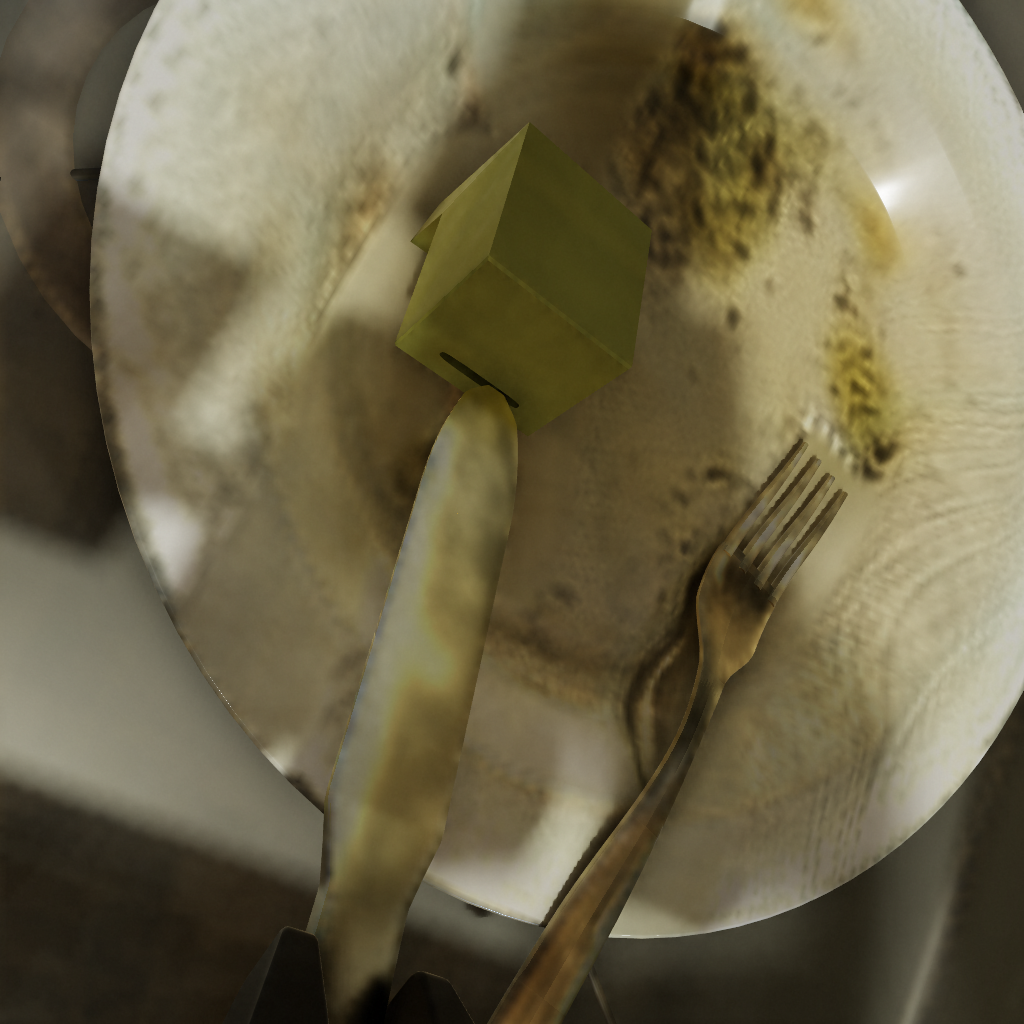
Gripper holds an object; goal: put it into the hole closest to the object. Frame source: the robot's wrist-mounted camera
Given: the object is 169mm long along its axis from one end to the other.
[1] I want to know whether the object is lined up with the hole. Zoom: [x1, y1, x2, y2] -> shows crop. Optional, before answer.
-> [250, 260, 760, 770]
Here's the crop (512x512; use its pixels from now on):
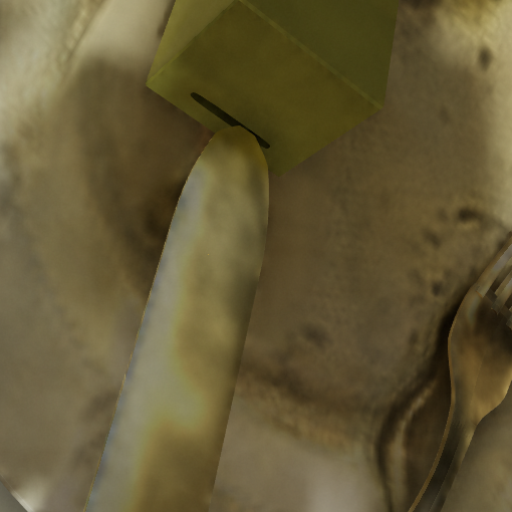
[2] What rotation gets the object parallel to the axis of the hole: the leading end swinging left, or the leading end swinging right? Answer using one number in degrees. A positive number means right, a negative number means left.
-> 0
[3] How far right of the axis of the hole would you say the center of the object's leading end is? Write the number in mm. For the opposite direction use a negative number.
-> 3.4
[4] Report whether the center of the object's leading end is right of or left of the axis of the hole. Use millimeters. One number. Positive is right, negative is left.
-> 3.4
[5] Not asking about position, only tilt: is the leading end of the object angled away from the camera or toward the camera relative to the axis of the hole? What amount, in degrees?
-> Away, 1°
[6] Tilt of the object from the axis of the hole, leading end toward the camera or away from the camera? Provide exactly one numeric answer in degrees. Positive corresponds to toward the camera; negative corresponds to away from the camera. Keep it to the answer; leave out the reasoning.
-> -1
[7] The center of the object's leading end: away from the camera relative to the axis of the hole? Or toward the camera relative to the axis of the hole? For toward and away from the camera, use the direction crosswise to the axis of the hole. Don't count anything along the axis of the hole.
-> Toward
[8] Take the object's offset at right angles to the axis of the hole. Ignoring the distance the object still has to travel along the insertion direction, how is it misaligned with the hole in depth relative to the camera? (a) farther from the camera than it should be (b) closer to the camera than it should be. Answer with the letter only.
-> b
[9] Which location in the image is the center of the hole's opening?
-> (231, 121)
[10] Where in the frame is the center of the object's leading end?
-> (247, 131)
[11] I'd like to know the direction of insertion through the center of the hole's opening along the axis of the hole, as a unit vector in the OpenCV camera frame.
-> [0.18, -0.80, 0.58]
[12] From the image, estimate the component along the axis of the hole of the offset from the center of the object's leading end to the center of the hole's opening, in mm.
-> 7.0 mm
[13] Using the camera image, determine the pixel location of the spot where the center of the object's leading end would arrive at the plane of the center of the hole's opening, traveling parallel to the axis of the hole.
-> (254, 104)
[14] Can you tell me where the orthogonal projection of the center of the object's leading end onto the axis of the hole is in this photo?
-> (223, 148)
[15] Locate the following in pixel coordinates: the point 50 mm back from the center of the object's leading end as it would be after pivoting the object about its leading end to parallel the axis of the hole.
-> (182, 377)
